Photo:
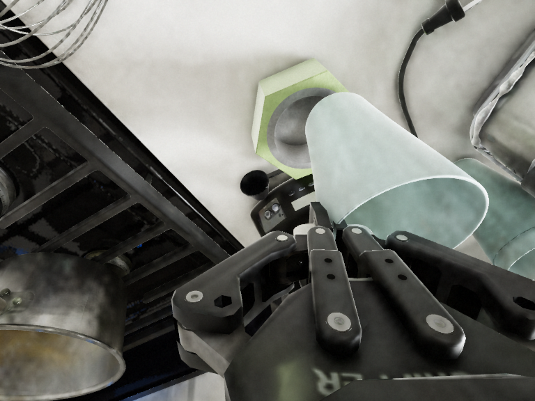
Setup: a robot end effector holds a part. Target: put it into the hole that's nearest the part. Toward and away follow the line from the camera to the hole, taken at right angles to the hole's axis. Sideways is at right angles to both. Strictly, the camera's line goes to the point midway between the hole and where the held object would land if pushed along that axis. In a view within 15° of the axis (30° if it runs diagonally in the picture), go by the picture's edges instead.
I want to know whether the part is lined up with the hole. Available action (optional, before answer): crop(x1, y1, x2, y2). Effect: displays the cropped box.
crop(210, 10, 500, 300)
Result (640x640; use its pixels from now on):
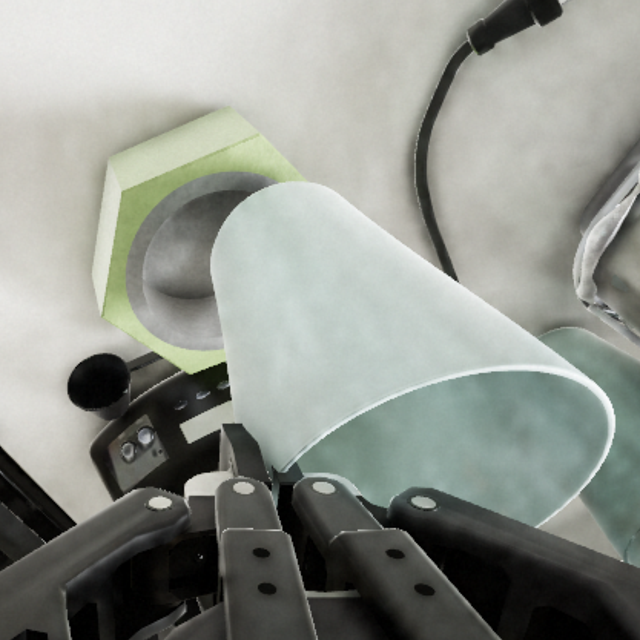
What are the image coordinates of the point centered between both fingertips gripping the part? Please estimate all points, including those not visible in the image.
[244, 455]
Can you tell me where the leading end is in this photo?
[279, 248]
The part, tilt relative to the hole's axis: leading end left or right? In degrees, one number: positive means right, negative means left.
4
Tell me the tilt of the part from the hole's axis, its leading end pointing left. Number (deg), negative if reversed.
-4
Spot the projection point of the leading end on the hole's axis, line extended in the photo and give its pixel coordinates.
[227, 282]
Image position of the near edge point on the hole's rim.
[176, 210]
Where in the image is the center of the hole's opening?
[220, 270]
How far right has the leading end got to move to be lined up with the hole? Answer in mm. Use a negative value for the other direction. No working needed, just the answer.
-24.2
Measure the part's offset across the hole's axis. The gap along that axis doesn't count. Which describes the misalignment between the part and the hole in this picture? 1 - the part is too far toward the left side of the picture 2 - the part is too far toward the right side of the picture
2
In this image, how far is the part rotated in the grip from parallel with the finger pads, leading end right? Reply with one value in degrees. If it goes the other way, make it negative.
-7
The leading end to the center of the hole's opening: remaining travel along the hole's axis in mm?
11.1 mm
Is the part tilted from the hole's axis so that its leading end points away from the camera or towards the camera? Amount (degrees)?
3 deg towards
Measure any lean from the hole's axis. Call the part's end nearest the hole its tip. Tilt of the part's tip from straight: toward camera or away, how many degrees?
Toward, 3°
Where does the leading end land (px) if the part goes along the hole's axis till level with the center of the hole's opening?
[270, 237]
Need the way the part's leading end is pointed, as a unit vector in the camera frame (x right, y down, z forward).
[-0.11, -0.70, 0.70]
